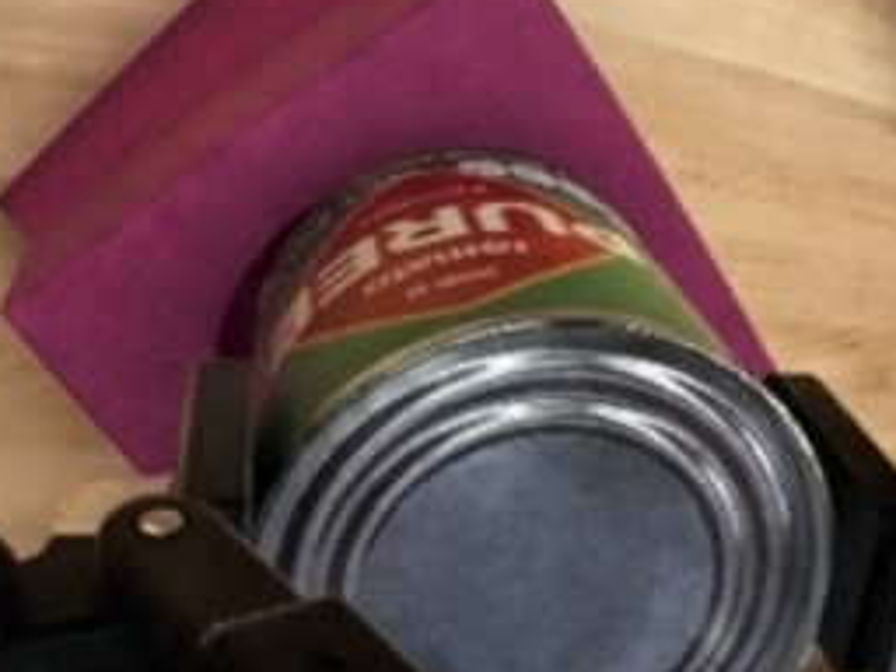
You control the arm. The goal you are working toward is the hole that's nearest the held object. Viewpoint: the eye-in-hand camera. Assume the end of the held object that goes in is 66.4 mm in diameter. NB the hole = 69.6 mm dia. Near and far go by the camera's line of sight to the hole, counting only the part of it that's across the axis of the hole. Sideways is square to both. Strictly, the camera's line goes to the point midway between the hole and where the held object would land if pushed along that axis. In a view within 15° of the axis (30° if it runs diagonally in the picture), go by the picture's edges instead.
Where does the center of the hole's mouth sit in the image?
[429, 377]

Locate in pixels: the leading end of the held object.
[460, 349]

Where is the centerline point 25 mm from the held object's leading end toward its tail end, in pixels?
[482, 415]

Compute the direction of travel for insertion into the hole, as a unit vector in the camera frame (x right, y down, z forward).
[-0.11, -0.41, 0.90]

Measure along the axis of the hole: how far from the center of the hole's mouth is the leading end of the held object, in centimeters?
0.3 cm

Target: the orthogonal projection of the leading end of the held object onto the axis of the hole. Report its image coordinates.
[431, 383]

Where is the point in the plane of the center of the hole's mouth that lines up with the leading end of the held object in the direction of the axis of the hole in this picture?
[457, 344]

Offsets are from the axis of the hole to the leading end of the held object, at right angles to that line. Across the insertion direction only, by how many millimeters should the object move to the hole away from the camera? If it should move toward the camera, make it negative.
+3 mm

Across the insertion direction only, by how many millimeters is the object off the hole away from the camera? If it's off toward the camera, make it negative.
-3 mm
